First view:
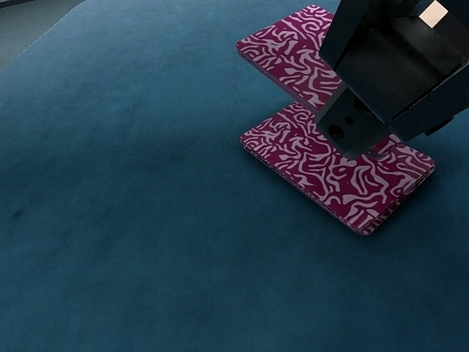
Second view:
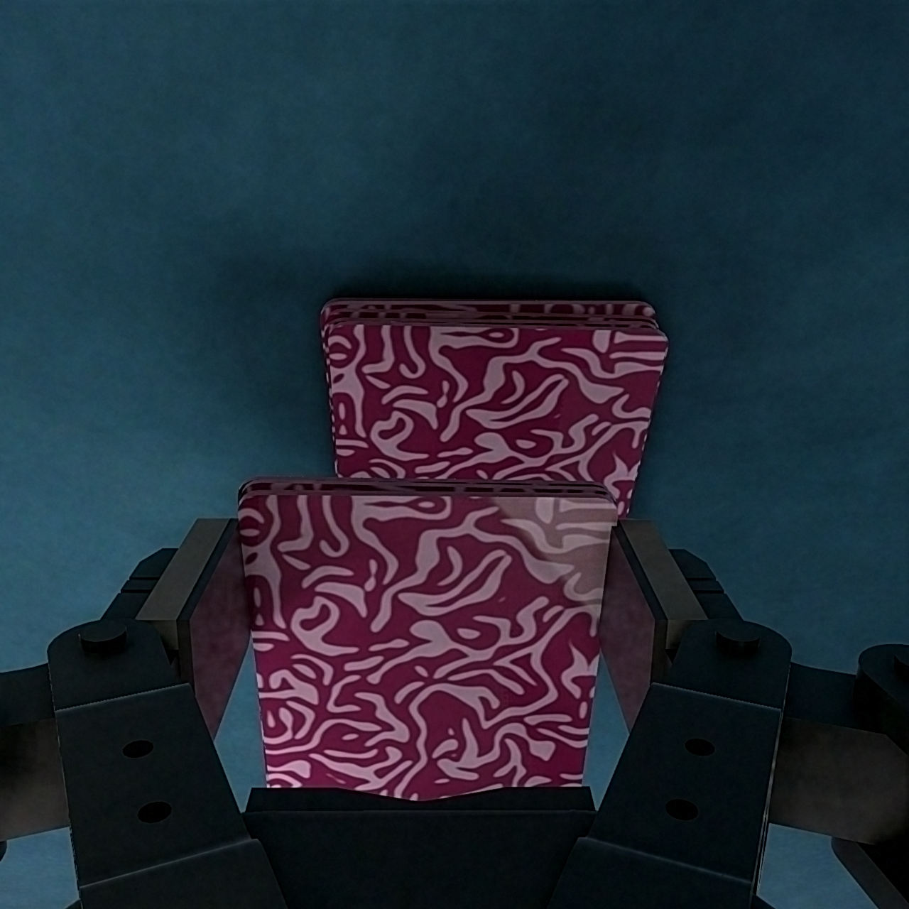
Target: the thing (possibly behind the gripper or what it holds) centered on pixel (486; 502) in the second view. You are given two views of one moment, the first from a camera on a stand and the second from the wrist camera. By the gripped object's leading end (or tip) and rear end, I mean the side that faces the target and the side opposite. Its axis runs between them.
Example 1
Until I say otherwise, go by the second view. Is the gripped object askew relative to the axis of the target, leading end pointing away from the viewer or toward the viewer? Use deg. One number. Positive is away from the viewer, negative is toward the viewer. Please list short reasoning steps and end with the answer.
If it were straight, the gripped object would be seen about 59° from end-on
It's seen about 45° from end-on
Its rear end leans 59 - 45 = 14° toward the viewer, so its leading end points away from the viewer
Answer: 14
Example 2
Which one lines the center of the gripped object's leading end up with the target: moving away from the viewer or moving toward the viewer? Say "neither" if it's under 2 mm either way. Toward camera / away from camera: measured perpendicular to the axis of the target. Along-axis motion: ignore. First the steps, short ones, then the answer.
The second view: leading end at (422, 683), target at (486, 502)
The first view: leading end at (337, 72), target at (324, 147)
Let g be the gap along the axis, d the offset away from the second view's camera, and s the offset to the right in the second view
s ≈ -12.1 mm
In the second view it looks 31.2 mm out along the axis: 0.75 g + 0.66 d + 0.03 s = 31.2
In the first view it looks 1.8 mm across the axis (right is positive): -0.83 d - 0.56 s = 1.8
Solving: g = 36.8 mm, d = 6.0 mm
Answer: Toward
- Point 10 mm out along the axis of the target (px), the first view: (326, 133)
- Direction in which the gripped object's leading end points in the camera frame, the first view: [0.03, 0.50, 0.86]
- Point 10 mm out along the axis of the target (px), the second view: (487, 542)
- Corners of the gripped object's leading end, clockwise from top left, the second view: (236, 471), (613, 477), (562, 843), (275, 842)
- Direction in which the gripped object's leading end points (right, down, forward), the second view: [-0.02, -0.53, 0.85]
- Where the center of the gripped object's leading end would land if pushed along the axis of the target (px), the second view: (425, 523)
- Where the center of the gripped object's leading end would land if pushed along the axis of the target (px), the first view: (329, 132)
